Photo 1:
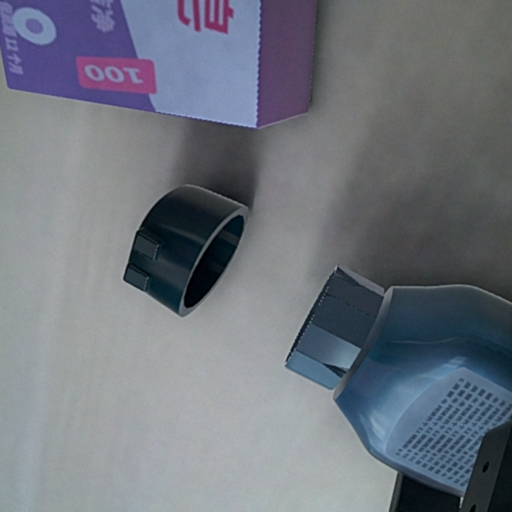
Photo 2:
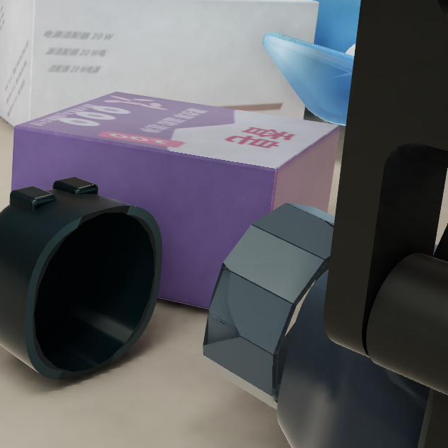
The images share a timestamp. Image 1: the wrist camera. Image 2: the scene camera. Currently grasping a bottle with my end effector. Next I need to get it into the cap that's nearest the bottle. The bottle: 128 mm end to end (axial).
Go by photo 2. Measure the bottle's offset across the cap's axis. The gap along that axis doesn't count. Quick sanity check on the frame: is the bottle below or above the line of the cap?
Above
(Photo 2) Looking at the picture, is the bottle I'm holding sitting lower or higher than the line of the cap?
higher
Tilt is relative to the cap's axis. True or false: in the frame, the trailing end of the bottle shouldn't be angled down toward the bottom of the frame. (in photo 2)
True
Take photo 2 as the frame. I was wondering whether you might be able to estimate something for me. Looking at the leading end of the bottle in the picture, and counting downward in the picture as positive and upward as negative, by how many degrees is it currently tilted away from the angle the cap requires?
-5°
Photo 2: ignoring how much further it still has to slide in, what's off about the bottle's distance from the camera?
it's too far
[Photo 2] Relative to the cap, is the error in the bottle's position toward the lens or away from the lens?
Away from the lens
